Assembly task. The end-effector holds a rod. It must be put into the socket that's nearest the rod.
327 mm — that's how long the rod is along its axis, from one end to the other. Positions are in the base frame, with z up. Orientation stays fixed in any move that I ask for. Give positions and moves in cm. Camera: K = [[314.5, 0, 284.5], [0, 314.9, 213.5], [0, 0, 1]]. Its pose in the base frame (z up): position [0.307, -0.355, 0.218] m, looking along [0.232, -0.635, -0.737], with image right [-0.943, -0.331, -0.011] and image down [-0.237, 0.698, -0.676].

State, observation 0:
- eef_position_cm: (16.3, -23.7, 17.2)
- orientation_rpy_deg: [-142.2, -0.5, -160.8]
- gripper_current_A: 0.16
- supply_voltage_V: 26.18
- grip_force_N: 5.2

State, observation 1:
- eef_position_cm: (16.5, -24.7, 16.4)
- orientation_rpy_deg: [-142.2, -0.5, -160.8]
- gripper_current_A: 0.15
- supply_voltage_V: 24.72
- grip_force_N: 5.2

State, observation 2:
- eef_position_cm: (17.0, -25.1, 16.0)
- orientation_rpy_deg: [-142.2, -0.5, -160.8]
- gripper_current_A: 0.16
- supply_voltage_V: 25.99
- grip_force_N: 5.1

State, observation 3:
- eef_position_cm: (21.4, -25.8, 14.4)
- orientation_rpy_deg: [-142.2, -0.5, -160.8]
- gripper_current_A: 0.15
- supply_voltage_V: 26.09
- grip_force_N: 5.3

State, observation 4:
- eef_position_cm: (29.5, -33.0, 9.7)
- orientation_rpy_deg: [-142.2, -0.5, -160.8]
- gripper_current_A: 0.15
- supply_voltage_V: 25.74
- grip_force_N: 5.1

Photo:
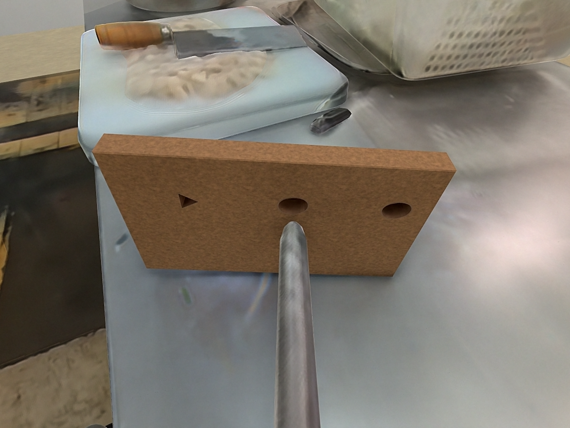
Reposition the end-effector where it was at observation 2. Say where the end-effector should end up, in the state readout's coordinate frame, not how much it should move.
(17.0, -25.1, 16.0)

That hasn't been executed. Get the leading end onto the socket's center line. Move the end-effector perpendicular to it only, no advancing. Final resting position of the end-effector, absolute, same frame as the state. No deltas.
(29.5, -33.0, 9.8)

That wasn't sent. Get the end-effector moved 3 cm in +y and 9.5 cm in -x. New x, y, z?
(20.0, -30.0, 9.7)
